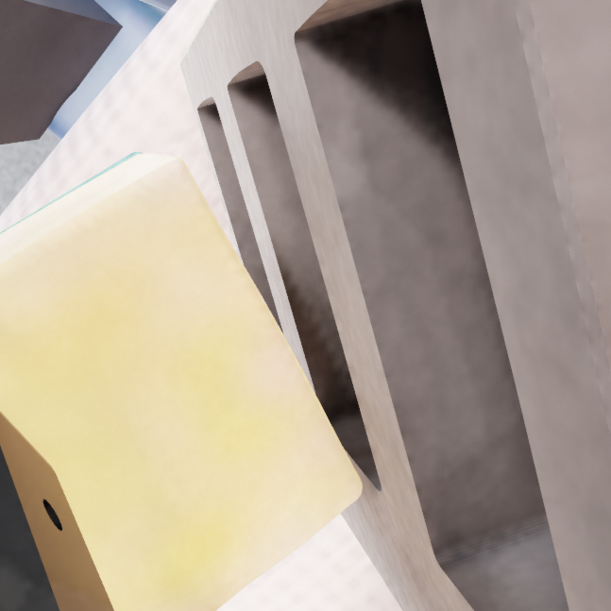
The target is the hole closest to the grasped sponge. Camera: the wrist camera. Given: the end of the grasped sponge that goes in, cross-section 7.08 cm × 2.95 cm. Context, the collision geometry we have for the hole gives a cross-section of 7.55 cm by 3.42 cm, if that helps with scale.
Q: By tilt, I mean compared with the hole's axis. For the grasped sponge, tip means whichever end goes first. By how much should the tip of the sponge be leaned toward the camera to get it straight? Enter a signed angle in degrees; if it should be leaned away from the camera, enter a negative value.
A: 6°

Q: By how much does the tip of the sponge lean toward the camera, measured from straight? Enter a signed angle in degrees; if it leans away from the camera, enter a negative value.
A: -6°

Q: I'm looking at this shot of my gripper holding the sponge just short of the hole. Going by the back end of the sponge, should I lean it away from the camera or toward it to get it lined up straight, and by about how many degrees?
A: Away from the camera, 6°

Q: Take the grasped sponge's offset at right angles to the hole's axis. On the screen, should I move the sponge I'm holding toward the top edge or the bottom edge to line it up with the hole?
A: top

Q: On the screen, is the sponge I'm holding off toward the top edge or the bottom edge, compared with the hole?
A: bottom

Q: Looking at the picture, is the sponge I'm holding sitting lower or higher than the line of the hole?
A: lower

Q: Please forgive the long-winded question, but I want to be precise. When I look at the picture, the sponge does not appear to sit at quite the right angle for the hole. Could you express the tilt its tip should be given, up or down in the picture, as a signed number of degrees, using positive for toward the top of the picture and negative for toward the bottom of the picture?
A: -15°
